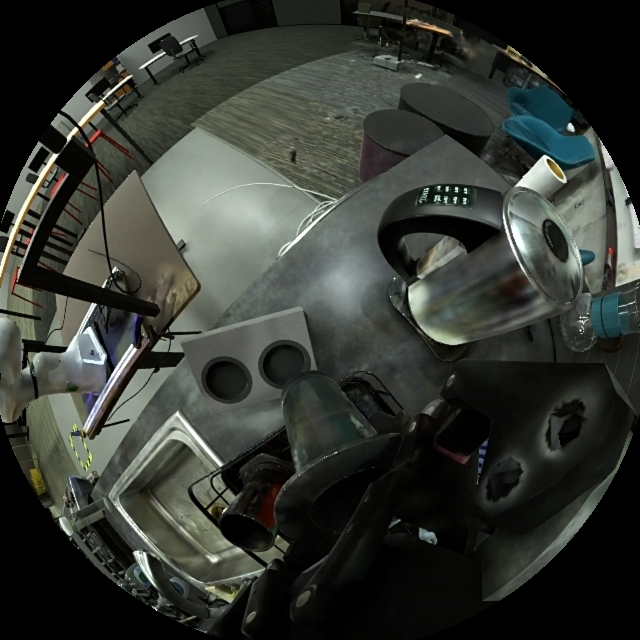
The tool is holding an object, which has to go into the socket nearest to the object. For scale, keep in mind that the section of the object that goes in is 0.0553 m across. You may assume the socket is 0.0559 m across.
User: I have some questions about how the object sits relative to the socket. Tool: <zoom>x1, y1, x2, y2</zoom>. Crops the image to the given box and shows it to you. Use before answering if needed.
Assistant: <zoom>160, 310, 410, 560</zoom>
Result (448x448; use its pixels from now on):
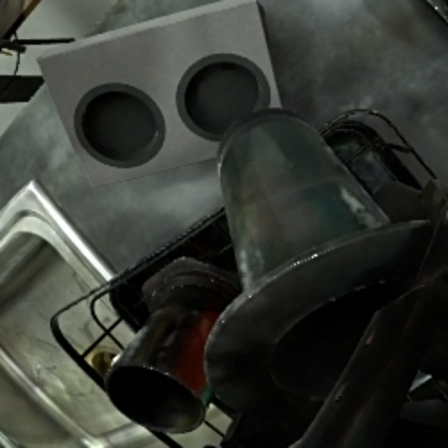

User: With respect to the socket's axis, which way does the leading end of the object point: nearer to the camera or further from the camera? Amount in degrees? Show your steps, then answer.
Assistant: Leading end at x=270, y=158
50 mm back along its center line: x=295, y=211
If it were straight, that would be at x=297, y=220
The difference has a component of 8.7 px nearer to the camera
At about 1.79 px/mm, that's 8.7 / 1.79 = 4.9 mm
Its back end leans asin(4.9 / 50) = 6° that way, so its leading end points further from the camera
Answer: 6° further
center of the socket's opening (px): x=223, y=99
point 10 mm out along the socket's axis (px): x=225, y=105
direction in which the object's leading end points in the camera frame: [-0.23, -0.12, 0.97]

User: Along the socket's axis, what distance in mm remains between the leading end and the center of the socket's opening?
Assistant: Can't tell exactly from this far: roughly 81 to 111 mm. A closer look would help.
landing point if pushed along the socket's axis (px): x=243, y=92
